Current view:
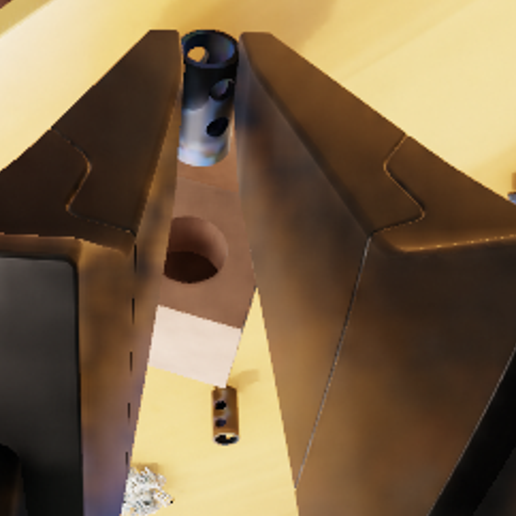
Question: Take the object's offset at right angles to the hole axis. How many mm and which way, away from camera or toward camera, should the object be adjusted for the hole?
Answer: 8.9 mm toward the camera.
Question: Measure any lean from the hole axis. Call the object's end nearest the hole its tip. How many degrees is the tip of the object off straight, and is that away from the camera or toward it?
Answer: 8°, toward the camera
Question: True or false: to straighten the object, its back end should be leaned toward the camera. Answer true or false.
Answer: true
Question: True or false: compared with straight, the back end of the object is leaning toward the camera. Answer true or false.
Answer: false
